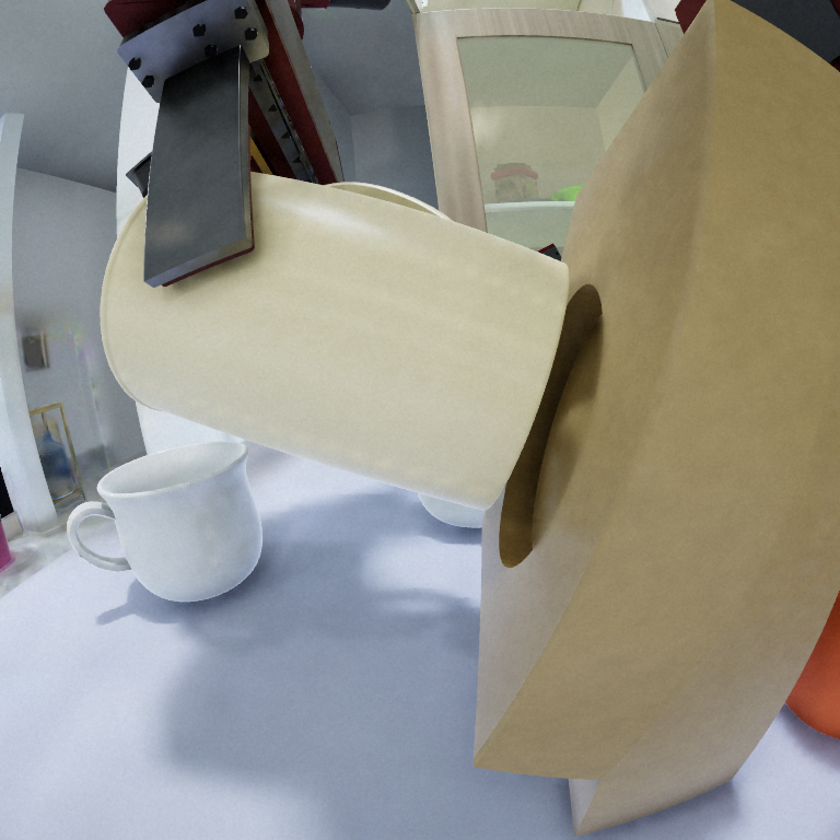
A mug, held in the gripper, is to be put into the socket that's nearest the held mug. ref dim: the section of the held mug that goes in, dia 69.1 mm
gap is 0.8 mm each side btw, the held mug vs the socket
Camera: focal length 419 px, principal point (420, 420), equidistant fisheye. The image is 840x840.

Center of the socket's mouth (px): (543, 424)
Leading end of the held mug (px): (524, 387)
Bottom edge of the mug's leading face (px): (483, 505)
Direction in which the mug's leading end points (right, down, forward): [0.94, 0.32, -0.10]
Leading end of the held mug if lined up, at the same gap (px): (521, 417)
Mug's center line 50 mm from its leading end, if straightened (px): (346, 337)
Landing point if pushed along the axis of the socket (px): (545, 393)
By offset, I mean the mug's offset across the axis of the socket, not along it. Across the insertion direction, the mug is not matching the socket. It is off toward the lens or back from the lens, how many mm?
Back from the lens, 9 mm.
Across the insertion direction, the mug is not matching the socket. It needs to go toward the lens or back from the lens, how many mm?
Toward the lens, 9 mm.
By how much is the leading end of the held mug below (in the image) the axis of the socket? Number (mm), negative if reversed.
-8
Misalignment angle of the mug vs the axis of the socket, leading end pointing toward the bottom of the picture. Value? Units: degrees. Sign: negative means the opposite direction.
2.2
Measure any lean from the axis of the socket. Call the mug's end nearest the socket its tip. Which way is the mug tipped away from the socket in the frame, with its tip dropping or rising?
dropping
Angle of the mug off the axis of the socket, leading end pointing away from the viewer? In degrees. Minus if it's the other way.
-1.1
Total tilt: 2.4°
